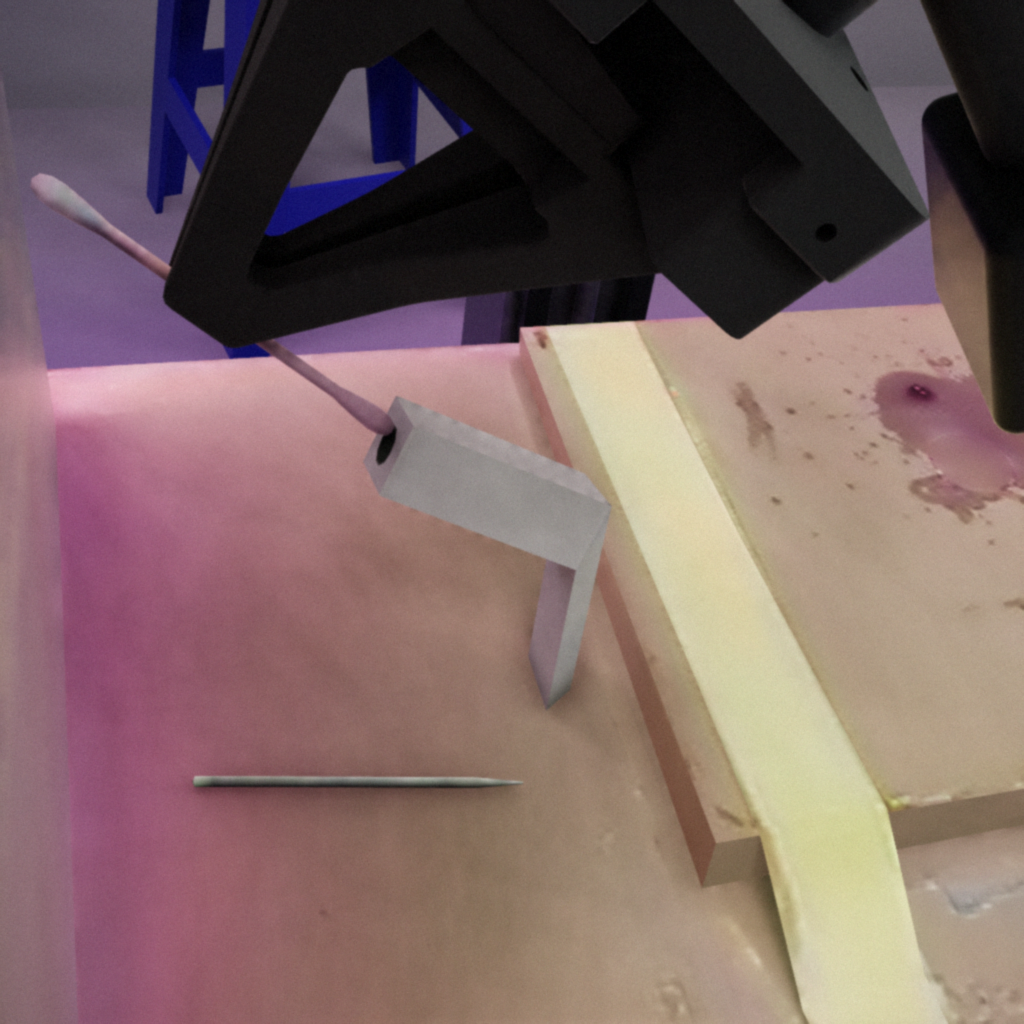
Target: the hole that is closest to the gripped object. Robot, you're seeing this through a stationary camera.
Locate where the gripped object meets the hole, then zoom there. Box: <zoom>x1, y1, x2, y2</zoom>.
<zoom>230, 270, 510, 550</zoom>
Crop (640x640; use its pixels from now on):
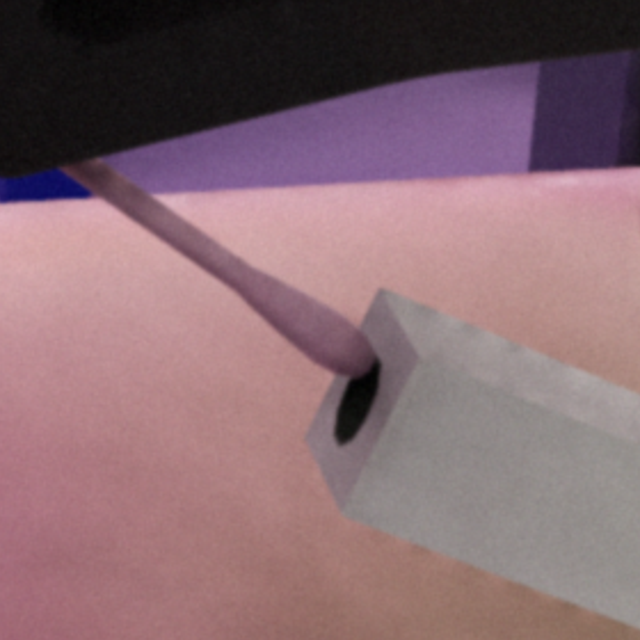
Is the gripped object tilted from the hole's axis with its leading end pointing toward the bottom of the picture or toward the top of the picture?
Down
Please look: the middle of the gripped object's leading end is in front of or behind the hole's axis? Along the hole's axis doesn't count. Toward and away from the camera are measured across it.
In front
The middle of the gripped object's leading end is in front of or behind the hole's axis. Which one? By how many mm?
In front, 1.7 mm
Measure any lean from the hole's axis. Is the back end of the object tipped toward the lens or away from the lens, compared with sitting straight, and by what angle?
Toward the lens, 9.6°
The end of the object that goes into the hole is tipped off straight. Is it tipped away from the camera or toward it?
away
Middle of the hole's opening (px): (357, 399)
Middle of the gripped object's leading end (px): (370, 368)
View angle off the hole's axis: 71.0 degrees
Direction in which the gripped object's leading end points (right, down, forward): [0.68, 0.48, 0.55]
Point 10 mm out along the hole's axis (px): (240, 353)
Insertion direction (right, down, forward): [0.85, 0.33, 0.42]
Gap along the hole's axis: 0.6 mm
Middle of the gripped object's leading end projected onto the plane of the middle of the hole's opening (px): (376, 370)
